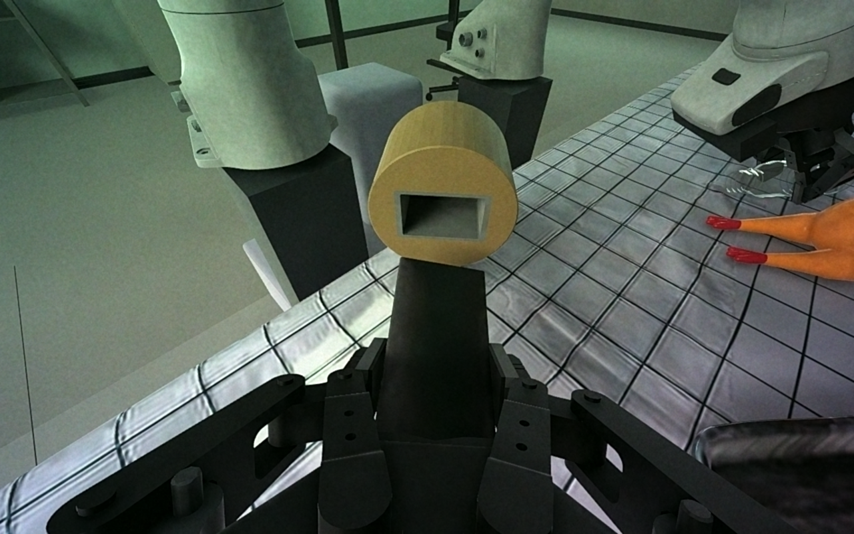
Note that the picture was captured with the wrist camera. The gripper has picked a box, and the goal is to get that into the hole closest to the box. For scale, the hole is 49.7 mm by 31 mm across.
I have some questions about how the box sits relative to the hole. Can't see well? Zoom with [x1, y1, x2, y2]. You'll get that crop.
[260, 60, 670, 470]
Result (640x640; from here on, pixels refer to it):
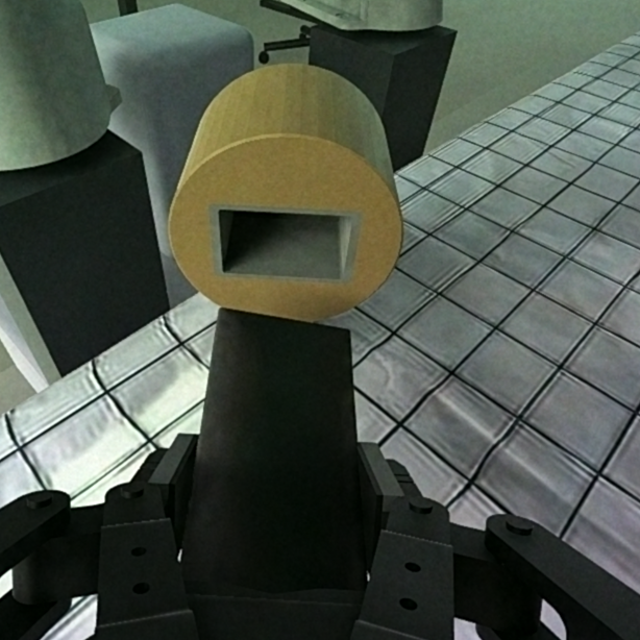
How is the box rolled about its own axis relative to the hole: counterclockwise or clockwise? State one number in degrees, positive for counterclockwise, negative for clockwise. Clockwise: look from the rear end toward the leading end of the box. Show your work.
Across its leading end, its midline runs from x=214, y=331 to x=340, y=352
Matched to the hole, that would run from x=214, y=338 to x=342, y=345
So it's rolled about 9° clockwise
Final answer: -9
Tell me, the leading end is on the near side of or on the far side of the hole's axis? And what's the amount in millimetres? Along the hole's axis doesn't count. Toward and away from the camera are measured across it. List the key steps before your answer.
Leading end at x=278, y=342, hole at x=283, y=246
Gap along the axis ≈ 30.8 mm
Pushed straight in, it lands at x=281, y=286
Its miss has a component of 39.9 px to the far side
Scale that way ≈ 1.88 px/mm
Offset = 39.9 / 1.88 = 21.2 mm
Final answer: 21.2 mm to the far side
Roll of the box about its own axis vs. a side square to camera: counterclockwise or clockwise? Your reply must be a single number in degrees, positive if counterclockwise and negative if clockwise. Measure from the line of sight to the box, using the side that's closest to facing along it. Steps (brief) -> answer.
Across its leading end, its midline runs from x=214, y=331 to x=340, y=352
Square to the camera, that would run from x=214, y=338 to x=342, y=345
So it's rolled about 10° clockwise
Final answer: -10
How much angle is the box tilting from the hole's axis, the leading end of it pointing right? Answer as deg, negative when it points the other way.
-1
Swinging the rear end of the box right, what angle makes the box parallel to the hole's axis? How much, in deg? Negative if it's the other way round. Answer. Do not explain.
-1
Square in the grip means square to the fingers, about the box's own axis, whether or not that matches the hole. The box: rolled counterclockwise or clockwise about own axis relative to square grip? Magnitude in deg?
10° clockwise
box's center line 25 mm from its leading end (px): x=275, y=398
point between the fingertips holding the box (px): x=275, y=473
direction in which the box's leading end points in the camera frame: [0.06, -0.74, 0.67]
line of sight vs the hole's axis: 38°
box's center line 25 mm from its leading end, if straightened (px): x=274, y=397
